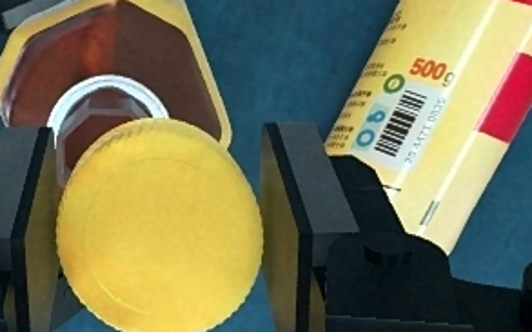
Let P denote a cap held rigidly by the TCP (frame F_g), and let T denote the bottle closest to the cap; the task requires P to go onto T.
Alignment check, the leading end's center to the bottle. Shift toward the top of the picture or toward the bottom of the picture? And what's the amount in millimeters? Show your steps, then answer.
Leading end at x=160, y=214, bottle at x=108, y=161
Gap along the axis ≈ 71.6 mm
Pushed straight on, it lands at x=154, y=125
Its miss has a component of 36.1 px toward the top of the picture
Scale that way ≈ 4.56 px/mm
Offset = 36.1 / 4.56 = 7.9 mm
Answer: 7.9 mm down

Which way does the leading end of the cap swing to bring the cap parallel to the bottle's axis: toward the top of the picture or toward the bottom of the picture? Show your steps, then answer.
Leading end at x=160, y=214
10 mm back along its center line: x=162, y=225
If it were straight, that would be at x=162, y=233
The difference has a component of 7.9 px toward the top of the picture
At about 6.74 px/mm, that's 7.9 / 6.74 = 1.2 mm
Its tail end leans asin(1.2 / 10) = 7° that way, so its leading end points toward the bottom of the picture
Answer: Up
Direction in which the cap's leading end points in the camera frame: [0.02, -0.09, 1.00]
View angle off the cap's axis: 9 degrees
